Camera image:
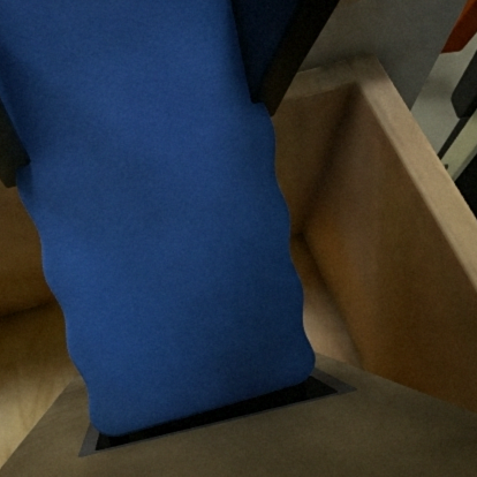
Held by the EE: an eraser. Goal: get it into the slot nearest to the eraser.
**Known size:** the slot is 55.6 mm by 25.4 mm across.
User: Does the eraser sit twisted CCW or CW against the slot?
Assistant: It sits twisted 4° CCW.

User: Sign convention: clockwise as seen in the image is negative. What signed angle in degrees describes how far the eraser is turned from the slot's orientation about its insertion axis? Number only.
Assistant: 4

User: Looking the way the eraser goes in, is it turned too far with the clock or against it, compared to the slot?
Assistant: Against it

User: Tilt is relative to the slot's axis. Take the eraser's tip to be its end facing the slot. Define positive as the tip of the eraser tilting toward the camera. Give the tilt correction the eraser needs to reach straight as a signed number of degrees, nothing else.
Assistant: 3

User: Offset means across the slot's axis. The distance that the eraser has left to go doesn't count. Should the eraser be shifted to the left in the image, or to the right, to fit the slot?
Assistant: It should be shifted to the right.
